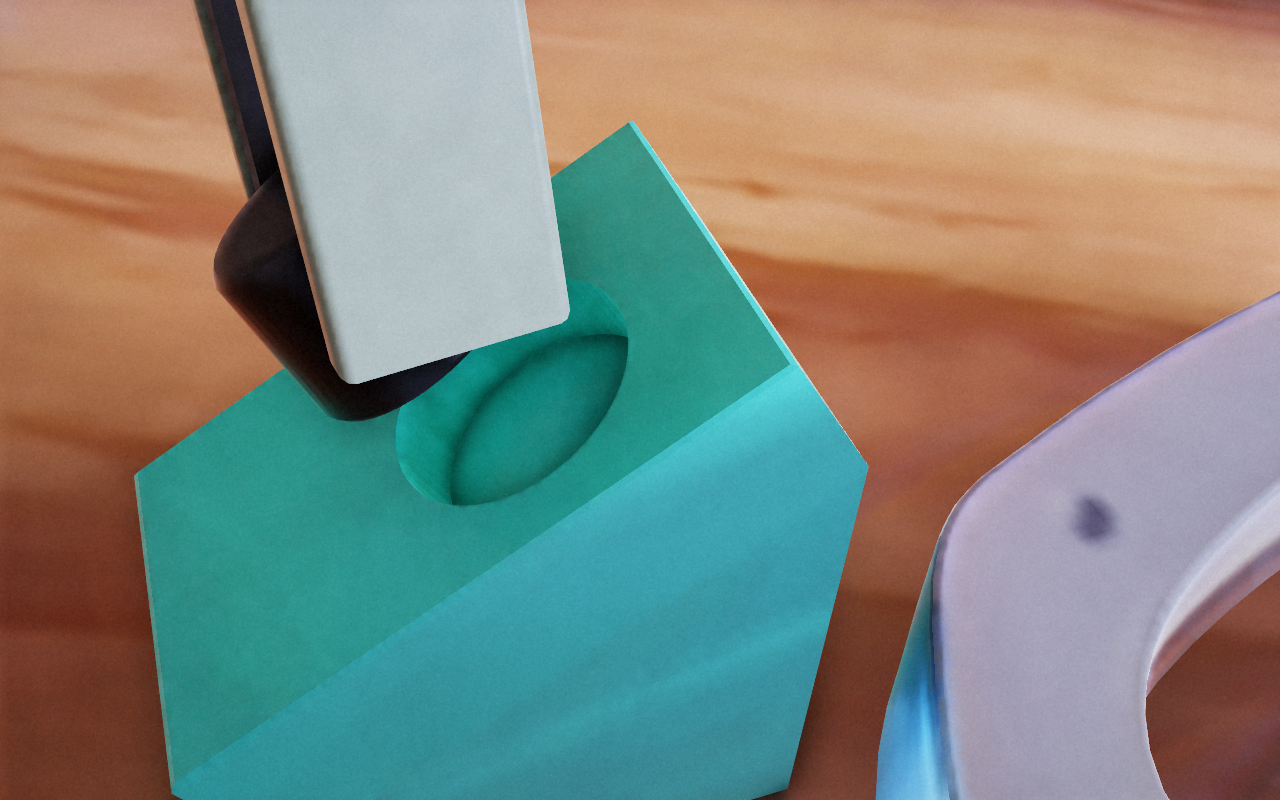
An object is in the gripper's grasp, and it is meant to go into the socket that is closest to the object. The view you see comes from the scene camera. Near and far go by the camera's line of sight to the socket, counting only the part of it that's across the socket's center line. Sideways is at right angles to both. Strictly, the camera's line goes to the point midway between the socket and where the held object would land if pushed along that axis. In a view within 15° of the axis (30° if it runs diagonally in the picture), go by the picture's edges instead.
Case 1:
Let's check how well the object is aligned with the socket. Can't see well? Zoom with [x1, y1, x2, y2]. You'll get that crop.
[230, 180, 790, 740]
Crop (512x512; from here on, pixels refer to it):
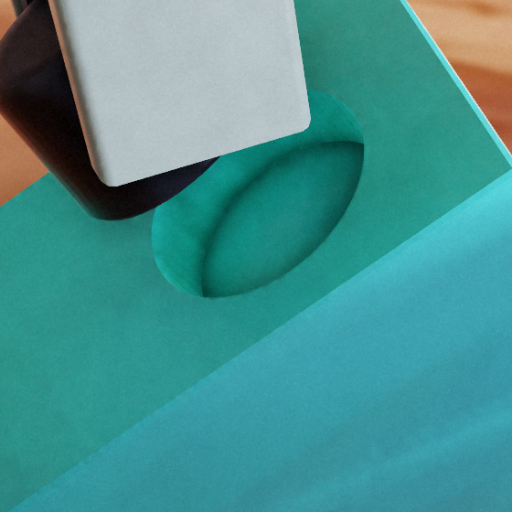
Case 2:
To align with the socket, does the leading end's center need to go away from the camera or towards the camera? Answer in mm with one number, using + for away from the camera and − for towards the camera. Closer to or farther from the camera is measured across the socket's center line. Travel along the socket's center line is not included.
0.4
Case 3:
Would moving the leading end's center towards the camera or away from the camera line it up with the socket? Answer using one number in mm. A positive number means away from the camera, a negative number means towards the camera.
0.4
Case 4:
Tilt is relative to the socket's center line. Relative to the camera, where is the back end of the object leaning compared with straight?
Away from the camera
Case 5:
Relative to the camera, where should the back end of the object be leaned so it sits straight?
Toward the camera
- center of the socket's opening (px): (254, 189)
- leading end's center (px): (174, 129)
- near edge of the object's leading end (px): (210, 168)
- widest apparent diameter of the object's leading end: 241 px
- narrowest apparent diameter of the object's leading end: 99 px
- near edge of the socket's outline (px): (314, 250)
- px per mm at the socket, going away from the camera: 5.0
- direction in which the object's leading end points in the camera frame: [0.57, 0.63, 0.53]
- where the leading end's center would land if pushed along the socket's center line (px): (244, 201)
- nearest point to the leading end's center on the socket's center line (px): (185, 116)
